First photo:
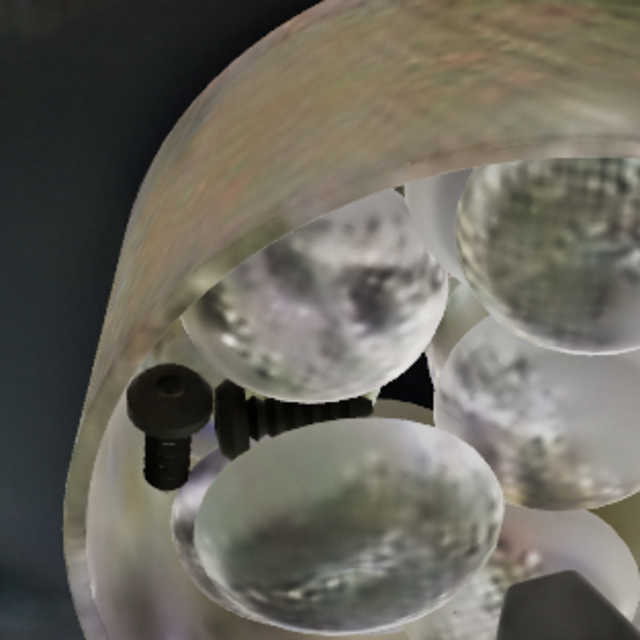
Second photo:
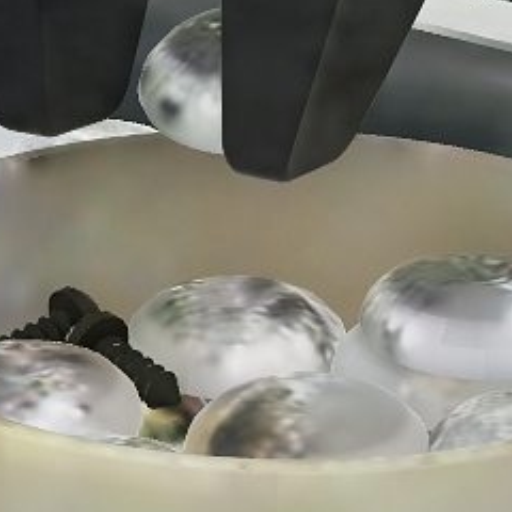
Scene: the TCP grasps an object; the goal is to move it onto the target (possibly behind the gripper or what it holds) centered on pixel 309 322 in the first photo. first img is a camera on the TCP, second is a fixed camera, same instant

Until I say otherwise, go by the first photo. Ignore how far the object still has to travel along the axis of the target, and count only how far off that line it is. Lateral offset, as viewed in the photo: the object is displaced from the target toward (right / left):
Right

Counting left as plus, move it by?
2 mm

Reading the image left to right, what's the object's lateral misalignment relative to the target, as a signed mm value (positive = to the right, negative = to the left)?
+2 mm

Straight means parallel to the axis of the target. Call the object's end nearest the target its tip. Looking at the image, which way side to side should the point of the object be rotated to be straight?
Right

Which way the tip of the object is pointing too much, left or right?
It points too much to the left.

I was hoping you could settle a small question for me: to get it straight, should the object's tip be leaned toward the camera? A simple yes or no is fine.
No
